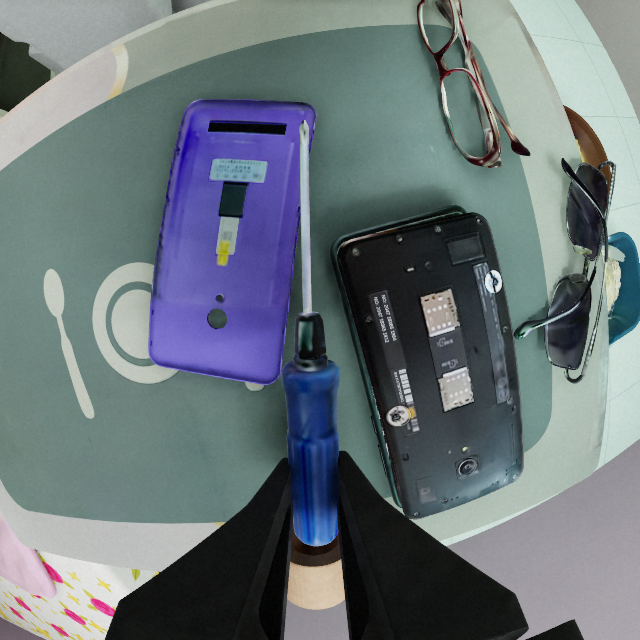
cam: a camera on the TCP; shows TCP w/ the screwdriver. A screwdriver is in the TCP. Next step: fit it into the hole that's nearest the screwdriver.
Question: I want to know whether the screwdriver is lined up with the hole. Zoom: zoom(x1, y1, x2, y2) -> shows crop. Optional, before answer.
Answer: zoom(240, 410, 460, 630)
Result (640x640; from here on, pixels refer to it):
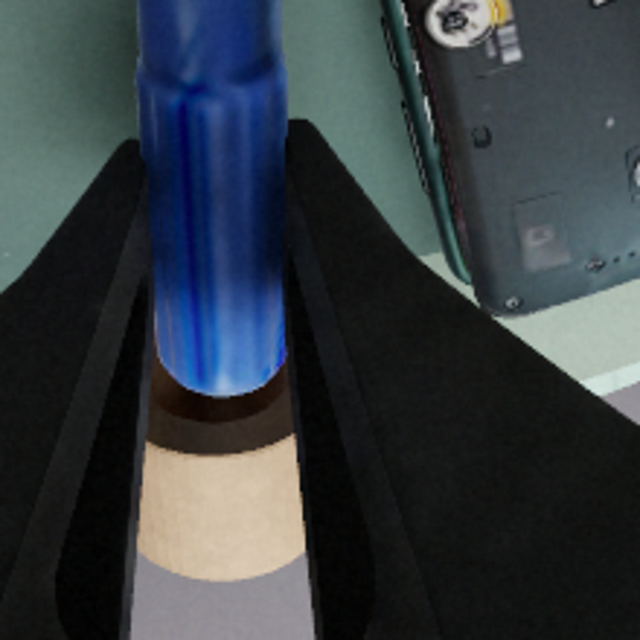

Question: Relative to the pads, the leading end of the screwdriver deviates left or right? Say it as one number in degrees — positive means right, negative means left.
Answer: 1

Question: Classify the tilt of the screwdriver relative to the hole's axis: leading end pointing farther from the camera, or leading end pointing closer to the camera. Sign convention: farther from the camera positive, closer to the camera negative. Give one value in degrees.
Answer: 5

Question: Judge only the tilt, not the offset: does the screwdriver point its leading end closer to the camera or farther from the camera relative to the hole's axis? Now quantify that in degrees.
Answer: 5° farther

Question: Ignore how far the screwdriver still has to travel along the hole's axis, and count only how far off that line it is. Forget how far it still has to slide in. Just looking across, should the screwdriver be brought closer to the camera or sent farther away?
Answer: farther away

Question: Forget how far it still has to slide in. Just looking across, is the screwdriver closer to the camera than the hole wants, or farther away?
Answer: closer
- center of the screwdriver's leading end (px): (223, 361)
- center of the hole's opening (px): (215, 371)
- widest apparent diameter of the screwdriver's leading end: 112 px
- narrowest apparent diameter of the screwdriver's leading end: 80 px
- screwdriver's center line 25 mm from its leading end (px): (216, 224)
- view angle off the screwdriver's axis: 40°
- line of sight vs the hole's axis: 44°
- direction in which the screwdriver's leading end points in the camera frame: [0.02, 0.97, 0.23]
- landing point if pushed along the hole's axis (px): (225, 416)
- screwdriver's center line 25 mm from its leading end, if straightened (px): (216, 214)
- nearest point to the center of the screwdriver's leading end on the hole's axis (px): (212, 316)
